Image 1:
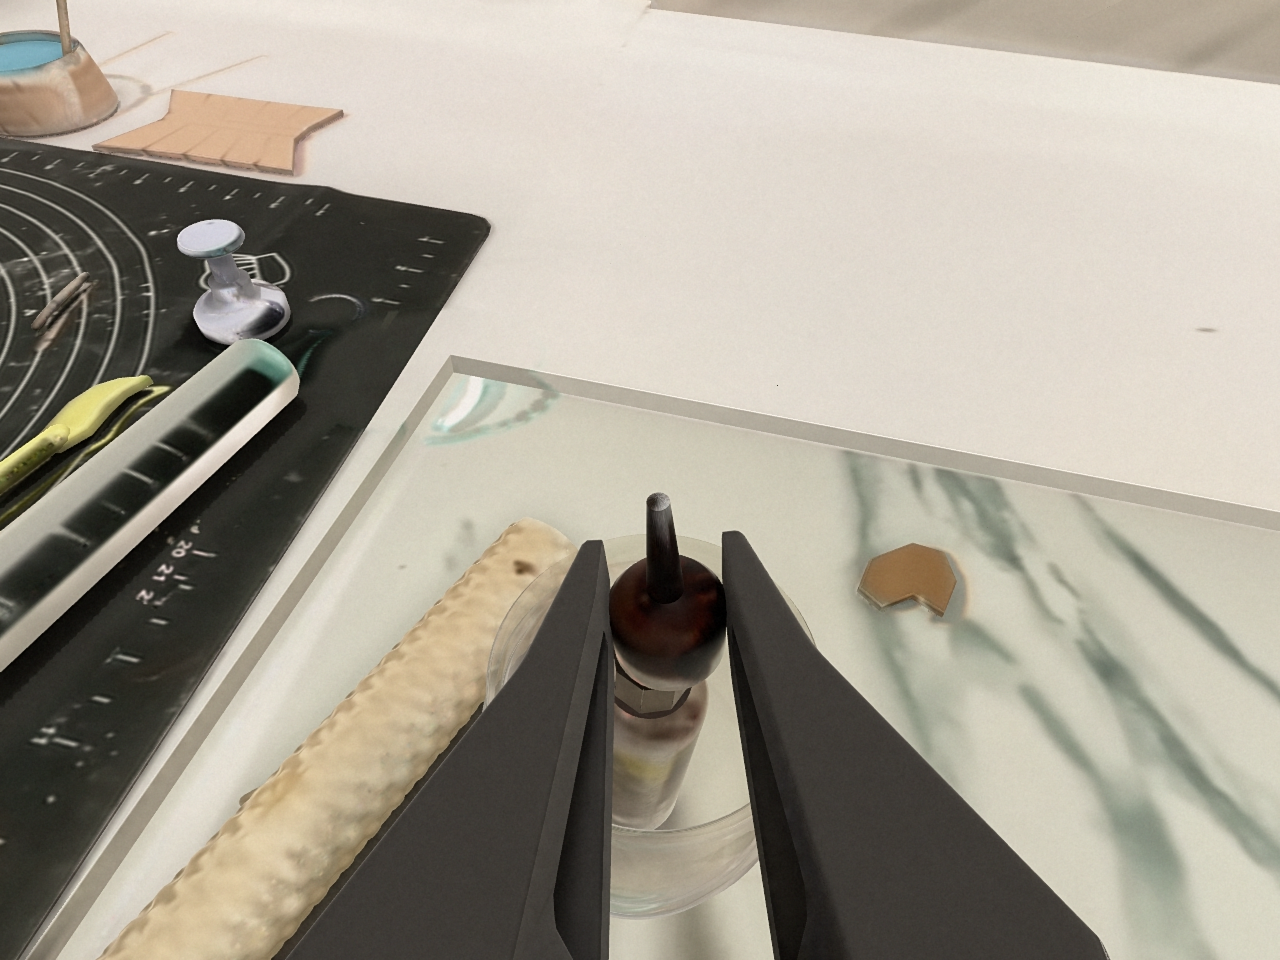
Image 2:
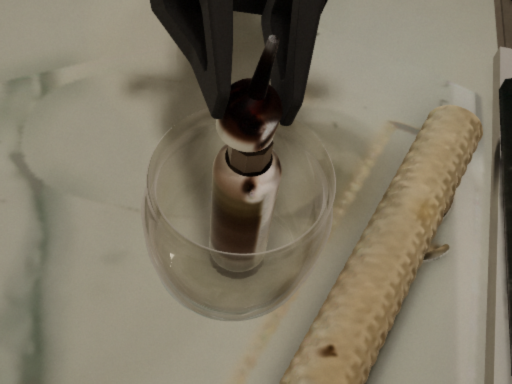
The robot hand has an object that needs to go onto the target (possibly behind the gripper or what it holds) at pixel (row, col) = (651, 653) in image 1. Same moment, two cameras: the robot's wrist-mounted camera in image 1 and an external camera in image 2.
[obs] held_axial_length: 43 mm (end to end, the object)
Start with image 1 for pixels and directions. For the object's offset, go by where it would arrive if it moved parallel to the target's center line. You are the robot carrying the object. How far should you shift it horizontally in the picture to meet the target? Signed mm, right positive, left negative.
-2.8 mm
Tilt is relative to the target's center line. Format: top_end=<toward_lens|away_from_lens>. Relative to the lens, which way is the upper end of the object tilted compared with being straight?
top_end=toward_lens
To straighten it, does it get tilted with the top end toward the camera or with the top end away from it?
Top away
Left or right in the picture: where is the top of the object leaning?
Left
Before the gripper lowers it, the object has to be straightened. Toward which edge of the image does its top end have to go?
Right
